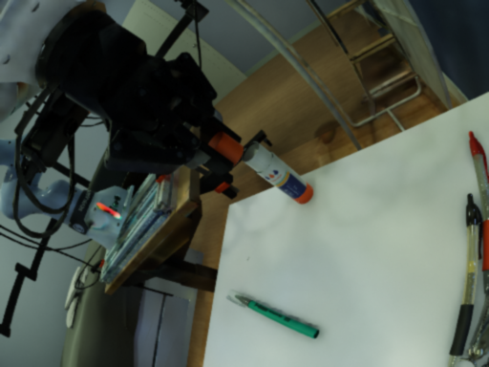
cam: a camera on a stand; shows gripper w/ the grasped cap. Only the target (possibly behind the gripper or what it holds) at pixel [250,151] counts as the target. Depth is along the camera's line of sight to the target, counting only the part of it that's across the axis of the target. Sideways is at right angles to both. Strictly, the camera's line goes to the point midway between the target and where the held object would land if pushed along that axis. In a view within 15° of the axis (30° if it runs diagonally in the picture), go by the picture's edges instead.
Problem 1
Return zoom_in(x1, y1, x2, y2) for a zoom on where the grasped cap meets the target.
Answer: zoom_in(180, 120, 280, 220)
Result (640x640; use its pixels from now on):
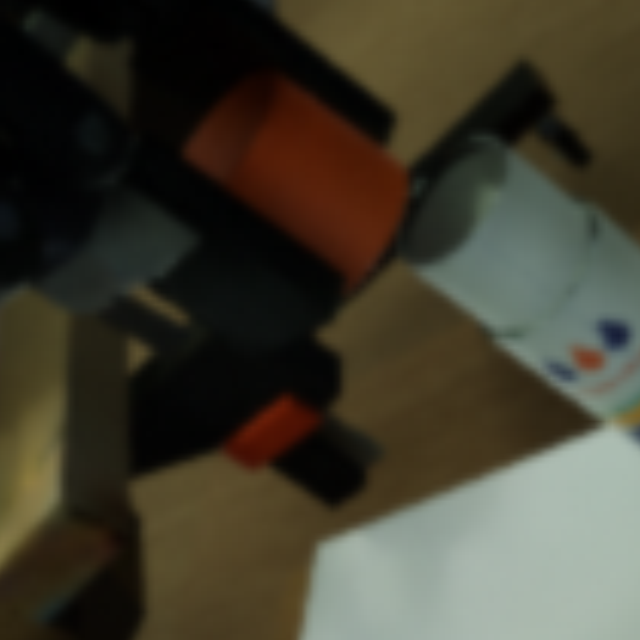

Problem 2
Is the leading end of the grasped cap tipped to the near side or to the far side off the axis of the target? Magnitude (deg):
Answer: near side, 2.0°

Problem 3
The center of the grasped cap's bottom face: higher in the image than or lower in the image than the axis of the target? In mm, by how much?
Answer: lower, 13.6 mm

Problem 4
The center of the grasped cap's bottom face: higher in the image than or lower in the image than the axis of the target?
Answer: lower
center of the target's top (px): (450, 200)
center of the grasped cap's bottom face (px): (347, 236)
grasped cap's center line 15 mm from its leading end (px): (271, 182)
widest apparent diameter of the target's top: 156 px
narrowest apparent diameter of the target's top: 75 px
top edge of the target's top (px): (496, 137)
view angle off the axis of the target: 61.4°
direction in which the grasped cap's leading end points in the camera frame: [0.73, 0.47, 0.50]
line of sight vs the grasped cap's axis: 66.0°
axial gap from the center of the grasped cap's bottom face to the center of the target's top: 10.3 mm
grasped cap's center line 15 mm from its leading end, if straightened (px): (272, 182)
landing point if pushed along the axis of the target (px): (396, 271)
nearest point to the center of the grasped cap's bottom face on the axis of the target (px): (402, 163)
